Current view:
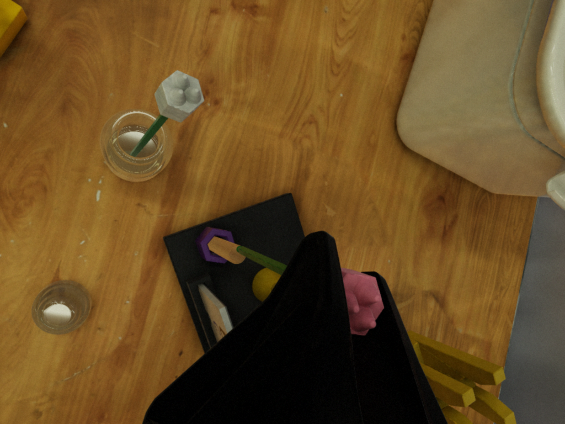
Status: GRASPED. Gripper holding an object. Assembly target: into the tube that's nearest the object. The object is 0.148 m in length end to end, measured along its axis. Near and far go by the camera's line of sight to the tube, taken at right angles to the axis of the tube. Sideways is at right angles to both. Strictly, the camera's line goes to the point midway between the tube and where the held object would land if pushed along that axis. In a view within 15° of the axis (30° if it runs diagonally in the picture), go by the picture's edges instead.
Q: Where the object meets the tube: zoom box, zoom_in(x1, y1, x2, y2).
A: zoom_in(180, 180, 280, 280)
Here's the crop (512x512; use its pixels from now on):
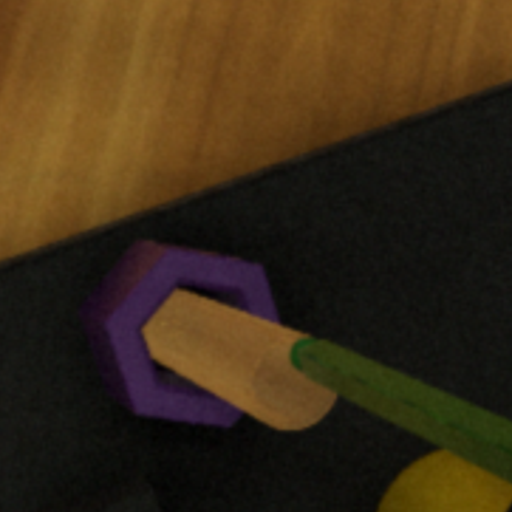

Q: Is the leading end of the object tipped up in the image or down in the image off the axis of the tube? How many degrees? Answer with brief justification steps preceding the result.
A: Leading end at (302, 352)
50 mm back along its center line: (429, 413)
If it were straight, that would be at (435, 405)
The difference has a component of 8.9 px down in the image
At about 9.64 px/mm, that's 8.9 / 9.64 = 0.9 mm
Its back end leans asin(0.9 / 50) = 1° that way, so its leading end points up in the image
Final answer: up, 1°
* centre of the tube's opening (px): (293, 382)
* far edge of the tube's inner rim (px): (329, 397)
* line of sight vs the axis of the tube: 17°
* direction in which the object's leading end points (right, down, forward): [-0.37, -0.04, 0.93]
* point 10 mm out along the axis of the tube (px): (315, 392)
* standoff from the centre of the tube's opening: 3.6 mm
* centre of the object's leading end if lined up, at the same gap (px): (300, 385)
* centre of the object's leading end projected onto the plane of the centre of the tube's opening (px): (295, 349)
